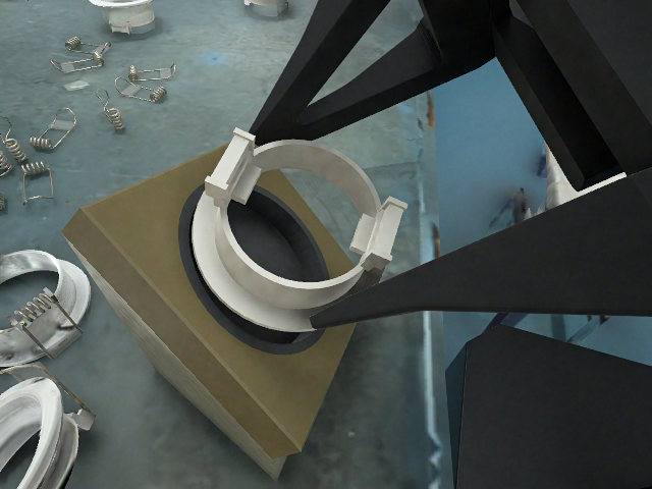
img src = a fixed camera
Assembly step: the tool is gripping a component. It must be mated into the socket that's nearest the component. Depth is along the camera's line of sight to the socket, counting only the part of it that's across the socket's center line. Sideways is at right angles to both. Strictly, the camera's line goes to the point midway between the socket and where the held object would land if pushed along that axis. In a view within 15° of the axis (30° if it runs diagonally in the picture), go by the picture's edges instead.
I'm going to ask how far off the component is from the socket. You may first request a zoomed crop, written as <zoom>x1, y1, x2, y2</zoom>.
<zoom>80, 40, 480, 440</zoom>
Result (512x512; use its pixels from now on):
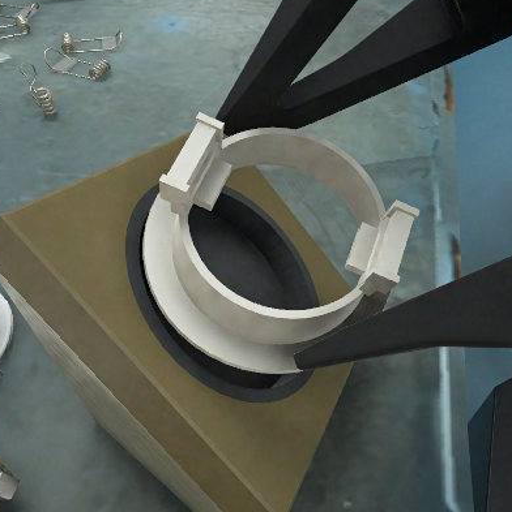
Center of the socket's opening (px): (238, 281)
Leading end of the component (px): (274, 248)
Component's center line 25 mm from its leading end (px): (294, 200)
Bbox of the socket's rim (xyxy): [139, 187, 314, 389]
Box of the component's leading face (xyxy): [143, 142, 392, 373]
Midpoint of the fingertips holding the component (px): (266, 239)
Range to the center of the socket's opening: 14.7 cm
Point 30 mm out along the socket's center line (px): (314, 231)
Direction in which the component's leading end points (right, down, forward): [-0.24, 0.37, 0.90]
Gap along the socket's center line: 22.6 mm
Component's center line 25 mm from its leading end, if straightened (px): (351, 196)
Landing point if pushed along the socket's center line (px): (218, 287)
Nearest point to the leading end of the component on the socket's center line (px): (294, 244)

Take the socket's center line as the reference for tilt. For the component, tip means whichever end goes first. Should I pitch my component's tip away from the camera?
No.

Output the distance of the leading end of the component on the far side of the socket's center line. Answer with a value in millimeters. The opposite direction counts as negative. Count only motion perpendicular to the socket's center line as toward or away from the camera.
-8.4

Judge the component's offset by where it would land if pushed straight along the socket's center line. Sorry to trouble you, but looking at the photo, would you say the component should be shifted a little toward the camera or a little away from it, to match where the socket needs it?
away
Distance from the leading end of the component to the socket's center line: 8.7 mm
